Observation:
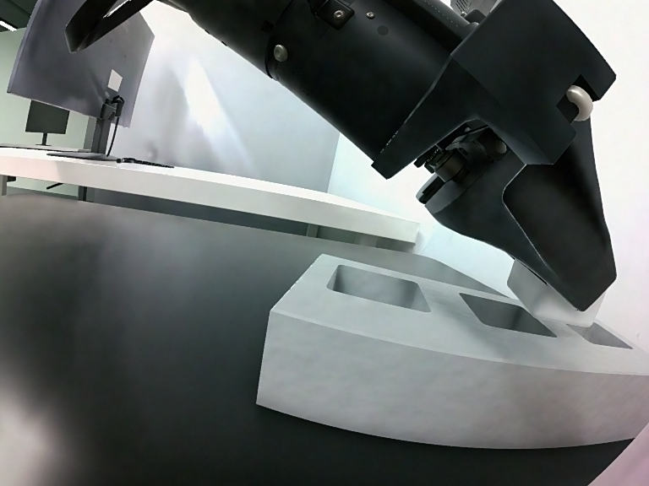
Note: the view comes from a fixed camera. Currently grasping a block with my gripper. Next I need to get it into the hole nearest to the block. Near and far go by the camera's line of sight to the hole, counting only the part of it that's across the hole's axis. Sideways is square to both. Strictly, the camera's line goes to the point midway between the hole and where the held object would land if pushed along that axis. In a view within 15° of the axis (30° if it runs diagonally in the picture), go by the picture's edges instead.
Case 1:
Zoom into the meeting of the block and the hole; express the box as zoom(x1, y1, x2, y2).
zoom(349, 140, 649, 440)
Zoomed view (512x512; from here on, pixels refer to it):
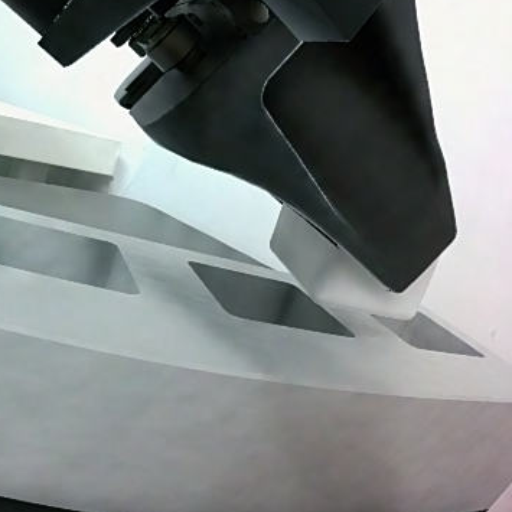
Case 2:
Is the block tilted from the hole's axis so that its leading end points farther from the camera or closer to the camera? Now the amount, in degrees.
Farther, 6°
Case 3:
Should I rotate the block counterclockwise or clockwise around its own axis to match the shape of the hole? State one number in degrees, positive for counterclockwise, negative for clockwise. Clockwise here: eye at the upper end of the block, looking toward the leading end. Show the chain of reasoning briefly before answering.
Across its leading end, its midline runs from [286, 275] to [381, 295]
Matched to the hole, that would run from [286, 276] to [380, 294]
So it's rolled about 2° clockwise
Answer: 2
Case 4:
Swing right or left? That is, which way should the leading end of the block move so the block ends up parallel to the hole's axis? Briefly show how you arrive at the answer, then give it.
Leading end at [336, 285]
10 mm back along its center line: [351, 248]
If it were straight, that would be at [350, 247]
The difference has a component of 1.6 px right
At about 3.76 px/mm, that's 1.6 / 3.76 = 0.4 mm
Its upper end leans asin(0.4 / 10) = 2° that way, so its leading end points left
Answer: Right
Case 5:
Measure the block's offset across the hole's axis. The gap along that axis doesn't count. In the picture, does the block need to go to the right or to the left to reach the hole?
It needs to go to the left.
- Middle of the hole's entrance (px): [267, 297]
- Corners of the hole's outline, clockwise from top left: [183, 259], [294, 283], [360, 339], [228, 315]
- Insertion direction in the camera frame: [-0.21, 0.96, 0.18]
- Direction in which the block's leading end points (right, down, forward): [-0.17, 0.94, 0.28]
